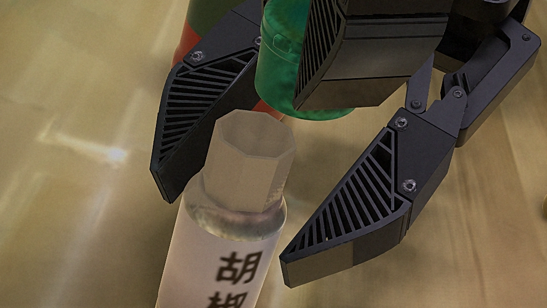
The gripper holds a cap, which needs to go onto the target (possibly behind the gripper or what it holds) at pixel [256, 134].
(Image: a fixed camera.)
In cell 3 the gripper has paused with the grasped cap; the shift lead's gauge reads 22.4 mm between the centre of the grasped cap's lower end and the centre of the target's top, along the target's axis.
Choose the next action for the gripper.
Tilt the cap's top 6° right and 3° away from the camera, pivoting on its leading end. Move the cap 11.0 mm left. Then guide it straight on.
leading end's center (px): (307, 89)
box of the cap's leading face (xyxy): [254, 59, 359, 121]
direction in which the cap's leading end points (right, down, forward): [-0.14, 0.77, 0.62]
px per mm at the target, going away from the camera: 1.7
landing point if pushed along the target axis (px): (288, 145)
